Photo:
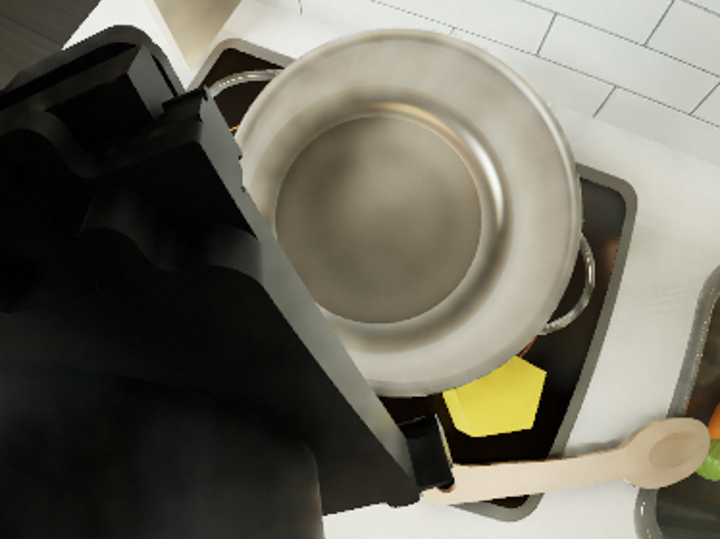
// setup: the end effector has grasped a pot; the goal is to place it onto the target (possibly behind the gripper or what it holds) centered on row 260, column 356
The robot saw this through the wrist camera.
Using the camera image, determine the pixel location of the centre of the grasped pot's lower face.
(382, 218)
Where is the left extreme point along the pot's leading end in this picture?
(258, 222)
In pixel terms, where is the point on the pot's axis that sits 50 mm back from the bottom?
(415, 205)
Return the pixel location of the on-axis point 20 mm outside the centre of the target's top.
(355, 251)
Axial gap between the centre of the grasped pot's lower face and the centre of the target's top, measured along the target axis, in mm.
Unclear from nearly end-on: probably 38 to 66 mm. A side view would help.
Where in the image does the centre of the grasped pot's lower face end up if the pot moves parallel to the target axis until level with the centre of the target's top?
(378, 250)
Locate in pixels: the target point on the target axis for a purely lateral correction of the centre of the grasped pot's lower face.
(354, 231)
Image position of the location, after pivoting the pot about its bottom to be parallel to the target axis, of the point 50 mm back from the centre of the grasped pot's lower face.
(387, 173)
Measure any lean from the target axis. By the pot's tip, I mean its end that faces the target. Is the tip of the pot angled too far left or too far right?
Too far left
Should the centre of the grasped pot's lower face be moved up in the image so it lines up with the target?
No
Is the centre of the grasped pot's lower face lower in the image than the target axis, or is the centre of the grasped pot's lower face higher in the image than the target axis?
Higher
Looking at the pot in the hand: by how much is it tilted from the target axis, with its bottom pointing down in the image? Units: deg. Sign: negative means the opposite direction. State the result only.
-13
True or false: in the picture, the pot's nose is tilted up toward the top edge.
True
